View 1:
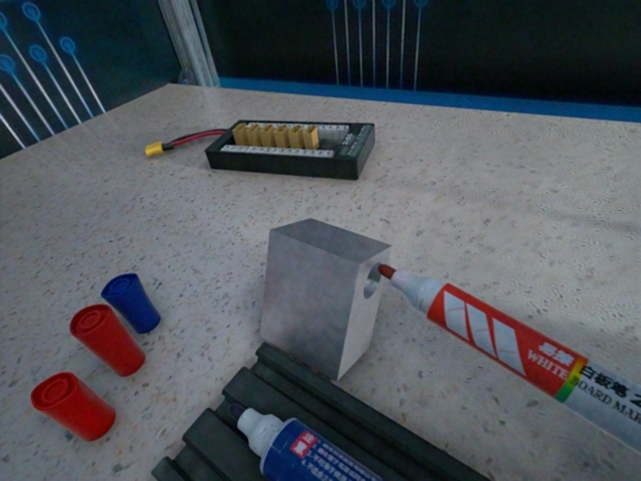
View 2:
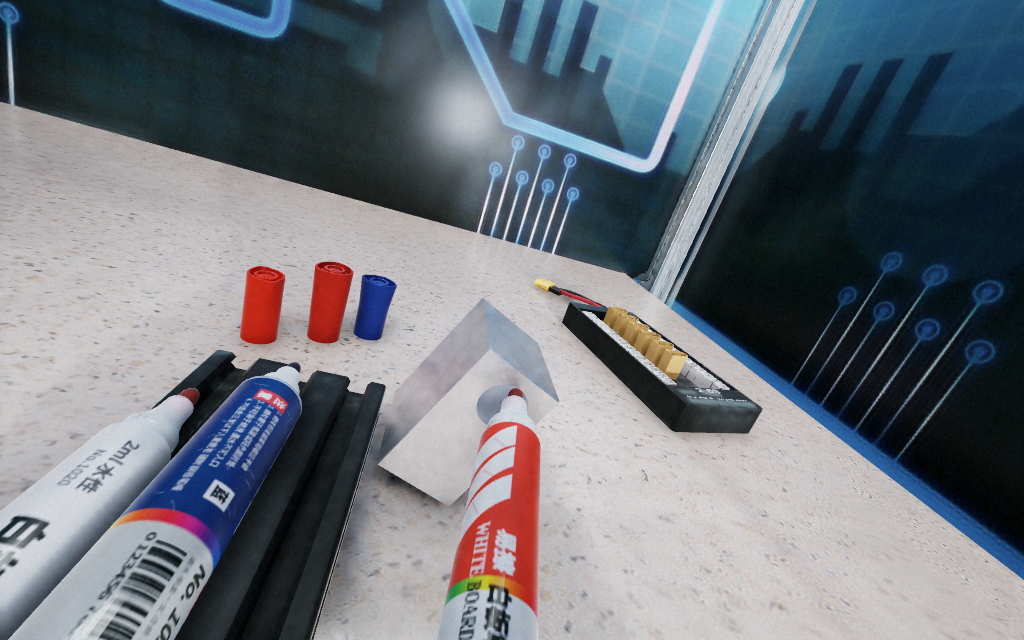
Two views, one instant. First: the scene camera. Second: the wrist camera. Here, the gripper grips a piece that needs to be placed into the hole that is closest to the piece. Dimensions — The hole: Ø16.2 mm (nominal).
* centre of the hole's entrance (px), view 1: [373, 280]
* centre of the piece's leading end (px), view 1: [378, 266]
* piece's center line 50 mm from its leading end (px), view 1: [504, 340]
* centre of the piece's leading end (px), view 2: [516, 390]
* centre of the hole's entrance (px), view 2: [502, 407]
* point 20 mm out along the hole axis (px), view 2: [509, 449]
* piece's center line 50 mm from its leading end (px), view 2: [501, 523]
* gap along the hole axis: 1 mm
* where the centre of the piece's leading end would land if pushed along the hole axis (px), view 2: [515, 388]
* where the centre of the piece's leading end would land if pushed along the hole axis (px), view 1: [375, 265]

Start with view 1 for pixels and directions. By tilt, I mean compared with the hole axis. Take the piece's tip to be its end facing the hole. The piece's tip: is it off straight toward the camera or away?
Away, by 4.0°.

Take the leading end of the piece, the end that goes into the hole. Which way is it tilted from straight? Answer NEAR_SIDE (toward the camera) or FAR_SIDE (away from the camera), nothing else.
FAR_SIDE

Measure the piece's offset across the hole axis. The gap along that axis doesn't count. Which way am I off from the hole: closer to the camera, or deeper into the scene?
Closer to the camera.

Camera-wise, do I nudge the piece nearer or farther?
farther

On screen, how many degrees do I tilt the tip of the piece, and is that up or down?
9.2°, down

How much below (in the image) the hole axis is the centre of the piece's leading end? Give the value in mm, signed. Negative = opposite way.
-6
